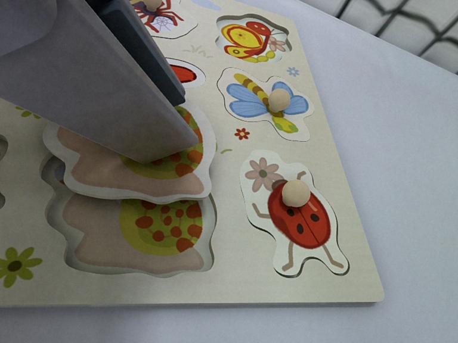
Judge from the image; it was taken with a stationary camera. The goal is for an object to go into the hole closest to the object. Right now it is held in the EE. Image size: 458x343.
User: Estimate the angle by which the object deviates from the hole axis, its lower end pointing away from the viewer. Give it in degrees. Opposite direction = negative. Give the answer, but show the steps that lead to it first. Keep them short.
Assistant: If it were straight, the object would be seen about 38° from end-on
It's seen about 29° from end-on
Its back end leans 38 - 29 = 9° toward the viewer, so its lower end points away from the viewer
Answer: 9
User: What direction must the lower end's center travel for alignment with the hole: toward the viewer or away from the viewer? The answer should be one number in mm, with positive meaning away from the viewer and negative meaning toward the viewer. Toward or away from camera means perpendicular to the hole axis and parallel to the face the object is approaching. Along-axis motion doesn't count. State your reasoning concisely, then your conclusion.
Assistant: Lower end at (127, 137), hole at (129, 205)
Gap along the axis ≈ 12.6 mm
Pushed straight in, it lands at (127, 156)
Its miss has a component of 49.8 px away from the viewer
Scale that way ≈ 2.14 px/mm
Offset = 49.8 / 2.14 = 23.3 mm
Answer: -23.3
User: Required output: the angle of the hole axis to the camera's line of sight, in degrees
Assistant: 25 deg
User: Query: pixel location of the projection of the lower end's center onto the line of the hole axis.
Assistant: (130, 190)
